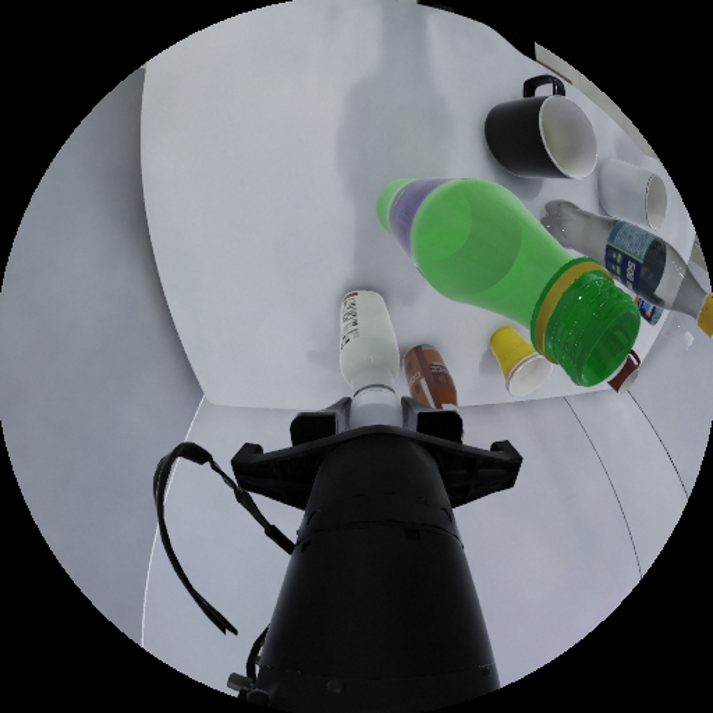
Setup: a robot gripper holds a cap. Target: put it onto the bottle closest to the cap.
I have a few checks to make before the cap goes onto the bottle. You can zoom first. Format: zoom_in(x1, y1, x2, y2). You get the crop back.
zoom_in(290, 350, 430, 490)
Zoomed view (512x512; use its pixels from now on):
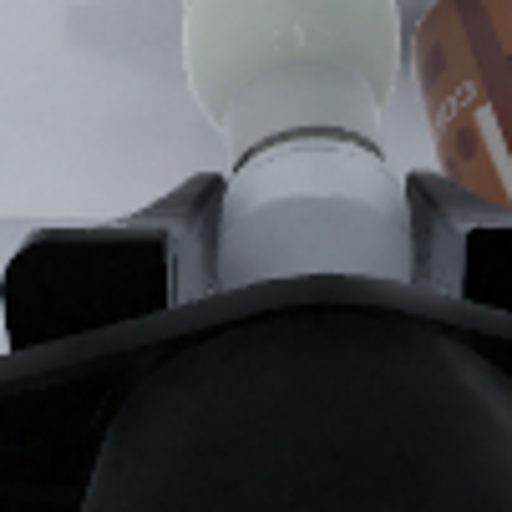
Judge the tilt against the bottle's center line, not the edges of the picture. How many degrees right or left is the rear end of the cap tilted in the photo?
4° left.
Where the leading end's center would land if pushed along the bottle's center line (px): (311, 192)
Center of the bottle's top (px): (309, 181)
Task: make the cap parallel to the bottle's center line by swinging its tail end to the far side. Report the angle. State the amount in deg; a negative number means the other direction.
16
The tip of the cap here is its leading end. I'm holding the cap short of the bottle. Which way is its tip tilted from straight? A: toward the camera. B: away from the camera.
B
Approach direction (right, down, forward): [-0.05, -0.63, 0.77]
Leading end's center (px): (315, 218)
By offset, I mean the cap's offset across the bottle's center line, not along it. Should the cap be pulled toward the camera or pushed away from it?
pulled
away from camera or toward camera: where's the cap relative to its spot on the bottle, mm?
away from camera, 3.7 mm
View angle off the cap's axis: 36 degrees
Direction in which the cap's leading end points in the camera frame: [0.06, -0.41, 0.91]
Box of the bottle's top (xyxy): [229, 125, 388, 230]
